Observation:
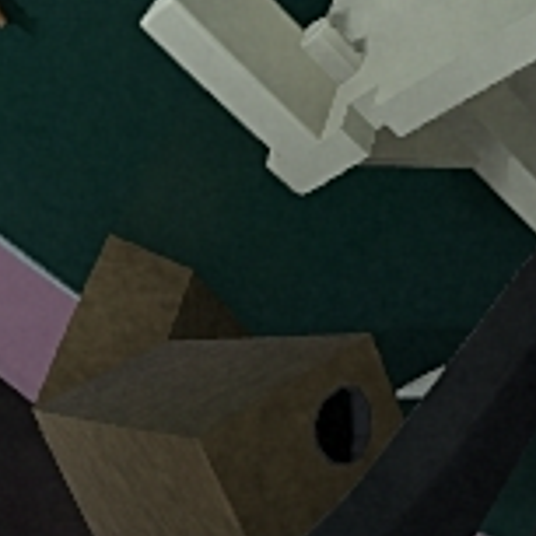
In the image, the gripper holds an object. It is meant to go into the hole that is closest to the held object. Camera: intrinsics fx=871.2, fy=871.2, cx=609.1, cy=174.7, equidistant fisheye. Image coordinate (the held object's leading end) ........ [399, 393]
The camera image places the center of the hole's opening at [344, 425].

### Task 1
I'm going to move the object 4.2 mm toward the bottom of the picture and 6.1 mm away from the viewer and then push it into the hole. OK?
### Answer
No. That move goes the wrong way. Swing the object's tail end 12.5° toward the bottom of the picture and 6.0° toward the viewer, pivoting on its leading end. Shift the object 4.2 mm toward the bottom of the picture and 6.1 mm toward the viewer. Then push it straight in.
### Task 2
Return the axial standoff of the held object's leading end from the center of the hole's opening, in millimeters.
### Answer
3.4 mm
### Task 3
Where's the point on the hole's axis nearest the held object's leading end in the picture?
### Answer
[361, 426]
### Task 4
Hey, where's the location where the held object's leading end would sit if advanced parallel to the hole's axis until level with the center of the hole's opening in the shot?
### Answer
[381, 393]
